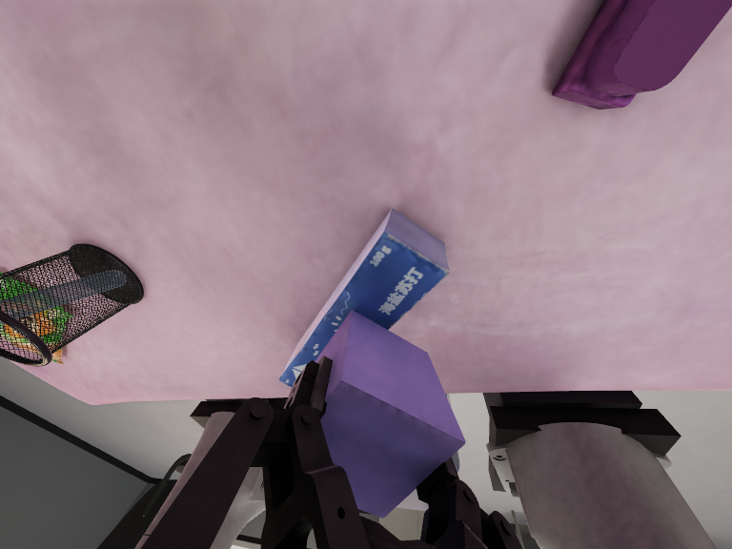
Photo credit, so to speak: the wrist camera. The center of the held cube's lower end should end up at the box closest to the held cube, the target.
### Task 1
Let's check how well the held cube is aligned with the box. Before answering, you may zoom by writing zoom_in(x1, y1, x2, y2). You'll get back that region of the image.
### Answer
zoom_in(160, 99, 610, 549)
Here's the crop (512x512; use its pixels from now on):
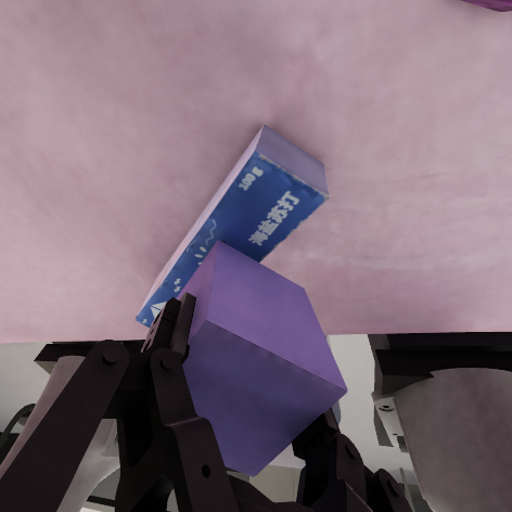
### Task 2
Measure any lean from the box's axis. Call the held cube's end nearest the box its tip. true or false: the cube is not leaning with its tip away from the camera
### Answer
false
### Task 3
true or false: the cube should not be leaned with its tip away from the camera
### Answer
true
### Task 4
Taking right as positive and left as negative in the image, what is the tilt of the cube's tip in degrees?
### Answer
-6°
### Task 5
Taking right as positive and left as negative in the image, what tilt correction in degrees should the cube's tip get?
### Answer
6°
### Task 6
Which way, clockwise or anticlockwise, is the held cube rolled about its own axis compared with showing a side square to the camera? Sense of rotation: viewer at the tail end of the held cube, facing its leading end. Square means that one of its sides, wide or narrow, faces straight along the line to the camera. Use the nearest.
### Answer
Clockwise
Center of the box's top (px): [205, 276]
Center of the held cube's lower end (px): [233, 301]
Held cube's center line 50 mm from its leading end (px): [234, 368]
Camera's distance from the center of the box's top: 20.3 cm
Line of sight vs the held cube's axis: 39 deg
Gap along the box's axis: 16.2 mm
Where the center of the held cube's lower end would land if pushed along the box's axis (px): [237, 282]
